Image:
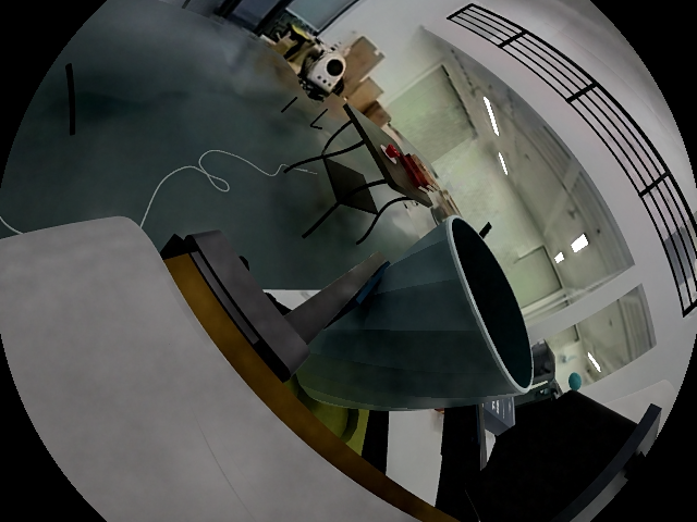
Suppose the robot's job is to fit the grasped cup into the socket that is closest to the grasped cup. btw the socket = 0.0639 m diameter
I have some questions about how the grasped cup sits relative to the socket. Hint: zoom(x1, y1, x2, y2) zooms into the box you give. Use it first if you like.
zoom(200, 132, 590, 522)
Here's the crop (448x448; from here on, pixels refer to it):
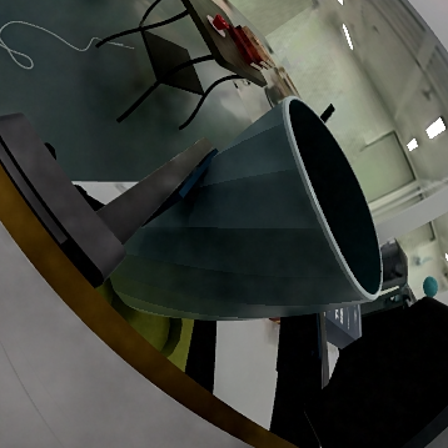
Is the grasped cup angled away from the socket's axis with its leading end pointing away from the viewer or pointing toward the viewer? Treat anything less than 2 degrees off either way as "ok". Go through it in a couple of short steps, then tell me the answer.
If it were straight, the grasped cup would be seen about 42° from end-on
It's seen about 37° from end-on
Its rear end leans 42 - 37 = 5° toward the viewer, so its leading end points away from the viewer
Final answer: Away
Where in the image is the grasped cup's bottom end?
[148, 269]
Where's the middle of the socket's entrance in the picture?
[149, 320]
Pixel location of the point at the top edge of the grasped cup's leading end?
[141, 226]
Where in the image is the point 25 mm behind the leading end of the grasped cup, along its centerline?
[173, 261]
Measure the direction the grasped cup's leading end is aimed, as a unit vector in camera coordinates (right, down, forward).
[-0.63, 0.48, 0.61]
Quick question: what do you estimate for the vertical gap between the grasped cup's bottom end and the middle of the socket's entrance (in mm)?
13.9
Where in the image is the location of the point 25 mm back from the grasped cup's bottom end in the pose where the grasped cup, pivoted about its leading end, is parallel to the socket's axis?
[176, 261]
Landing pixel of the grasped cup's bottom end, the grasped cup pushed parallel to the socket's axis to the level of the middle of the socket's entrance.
[134, 272]
